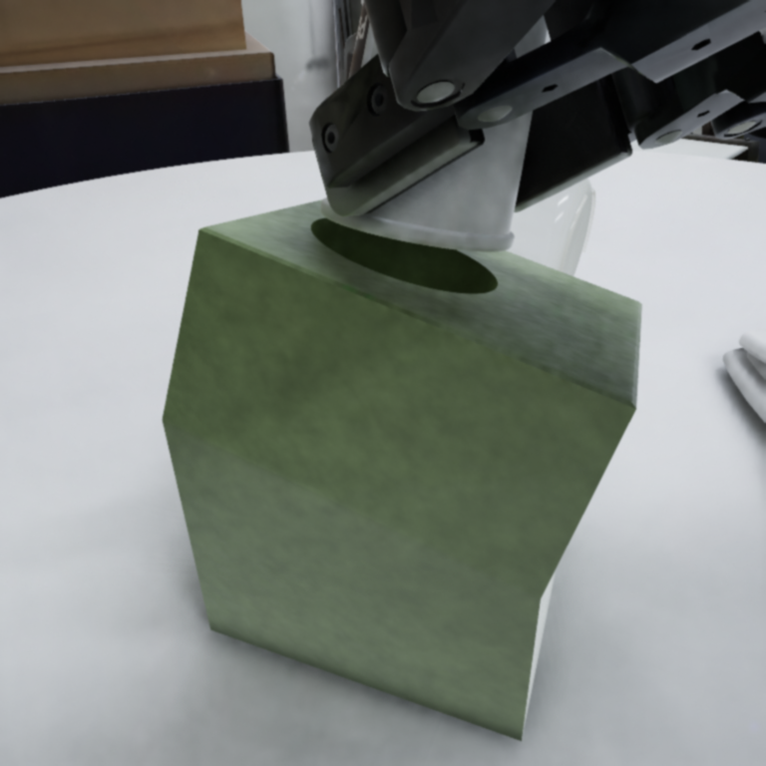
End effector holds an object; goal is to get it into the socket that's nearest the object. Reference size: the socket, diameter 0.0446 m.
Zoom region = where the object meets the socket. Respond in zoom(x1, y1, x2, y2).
zoom(200, 20, 560, 380)
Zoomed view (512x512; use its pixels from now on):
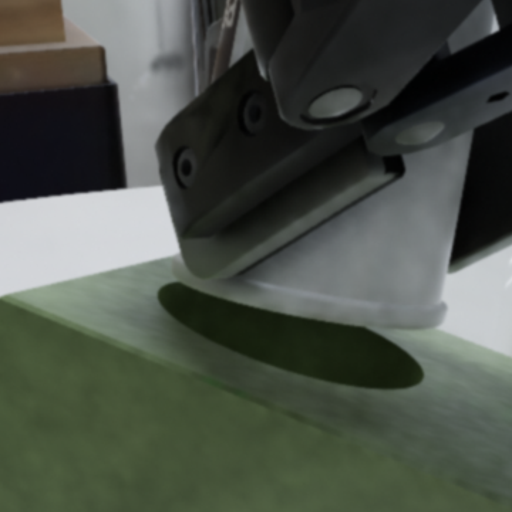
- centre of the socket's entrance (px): (292, 331)
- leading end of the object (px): (306, 301)
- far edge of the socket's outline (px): (301, 302)
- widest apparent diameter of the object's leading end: 276 px
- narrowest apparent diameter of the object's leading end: 38 px
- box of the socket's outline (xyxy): [158, 280, 423, 389]
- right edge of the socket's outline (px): (423, 373)
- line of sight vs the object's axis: 82°
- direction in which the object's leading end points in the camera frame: [-0.19, 0.92, 0.33]
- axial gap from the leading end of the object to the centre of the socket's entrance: 5.3 mm
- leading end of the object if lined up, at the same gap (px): (302, 300)
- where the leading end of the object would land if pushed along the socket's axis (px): (296, 332)

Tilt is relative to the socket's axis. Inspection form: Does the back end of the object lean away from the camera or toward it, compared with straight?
The back end leans 5° away from the camera.

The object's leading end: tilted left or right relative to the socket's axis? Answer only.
right
